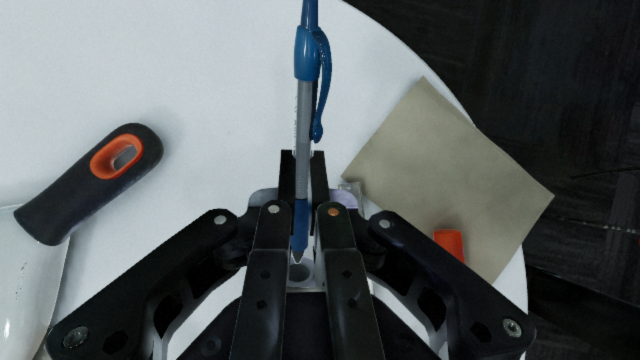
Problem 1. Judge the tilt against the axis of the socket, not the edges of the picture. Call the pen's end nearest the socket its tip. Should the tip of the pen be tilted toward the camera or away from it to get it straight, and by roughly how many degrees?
Toward the camera, 12°
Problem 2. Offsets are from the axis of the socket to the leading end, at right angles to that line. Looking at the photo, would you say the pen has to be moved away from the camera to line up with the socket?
Yes
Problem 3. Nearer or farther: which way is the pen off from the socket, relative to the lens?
Nearer
